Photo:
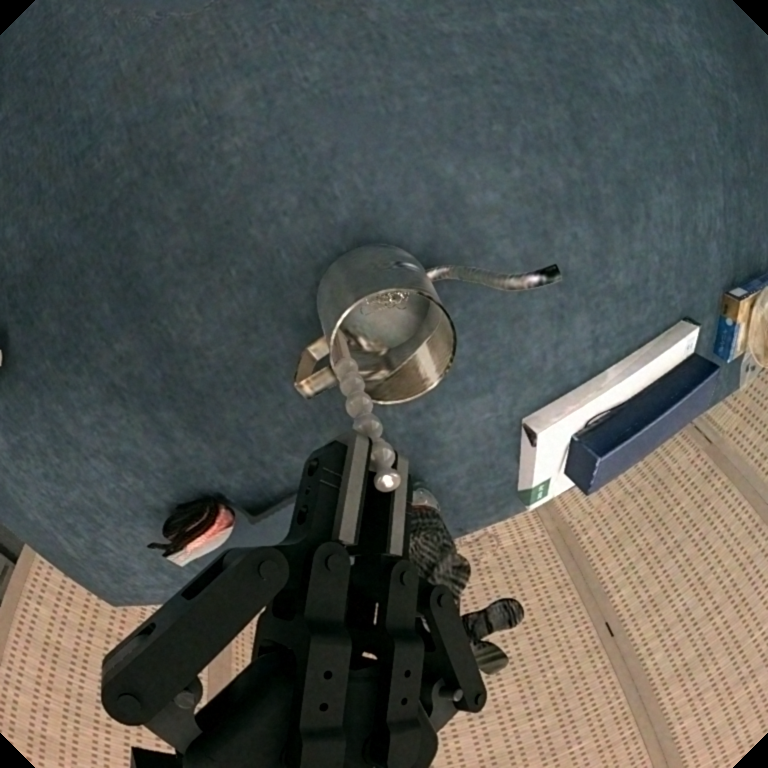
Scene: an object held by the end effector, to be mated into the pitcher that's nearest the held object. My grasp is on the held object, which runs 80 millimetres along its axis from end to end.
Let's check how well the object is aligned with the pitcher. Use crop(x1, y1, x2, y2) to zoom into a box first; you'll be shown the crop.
crop(140, 180, 480, 520)
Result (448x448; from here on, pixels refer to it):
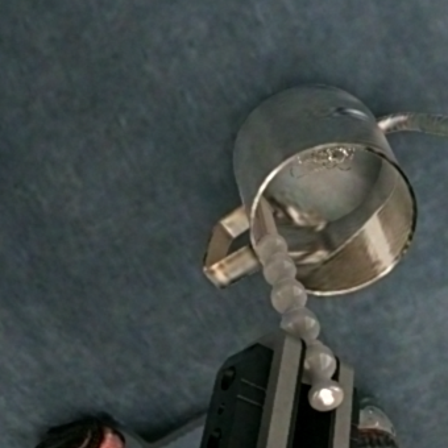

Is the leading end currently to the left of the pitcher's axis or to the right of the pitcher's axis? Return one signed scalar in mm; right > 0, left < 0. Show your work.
Leading end at (271, 245), pitcher at (335, 224)
Gap along the axis ≈ 1.0 mm
Pushed straight in, it lands at (271, 244)
Its miss has a component of 67.4 px left
Scale that way ≈ 2.71 px/mm
Offset = 67.4 / 2.71 = 24.9 mm
So: -24.9

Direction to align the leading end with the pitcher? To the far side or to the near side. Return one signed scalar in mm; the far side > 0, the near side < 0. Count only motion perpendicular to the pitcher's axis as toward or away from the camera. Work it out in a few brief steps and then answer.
Leading end at (271, 245), pitcher at (335, 224)
Gap along the axis ≈ 1.0 mm
Pushed straight in, it lands at (271, 244)
Its miss has a component of 3.8 px to the far side
Scale that way ≈ 2.36 px/mm
Offset = 3.8 / 2.36 = 1.6 mm
So: -1.6

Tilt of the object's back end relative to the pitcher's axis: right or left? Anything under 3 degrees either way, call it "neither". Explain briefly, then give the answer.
Leading end at (271, 245)
50 mm back along its center line: (300, 326)
If it were straight, that would be at (282, 334)
The difference has a component of 19.6 px right
At about 3.54 px/mm, that's 19.6 / 3.54 = 5.5 mm
Its back end leans asin(5.5 / 50) = 6° that way, so its leading end points left
So: Right

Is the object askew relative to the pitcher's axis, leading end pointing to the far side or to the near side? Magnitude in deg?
1 degree to the far side

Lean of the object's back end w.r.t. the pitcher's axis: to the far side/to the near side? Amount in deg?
1 degree to the near side
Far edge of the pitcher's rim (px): (348, 289)
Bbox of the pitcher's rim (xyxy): [253, 147, 413, 292]
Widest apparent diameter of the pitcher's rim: 163 px
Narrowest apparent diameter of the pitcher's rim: 141 px
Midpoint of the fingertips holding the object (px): (292, 378)
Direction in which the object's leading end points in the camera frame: [-0.25, -0.49, 0.83]
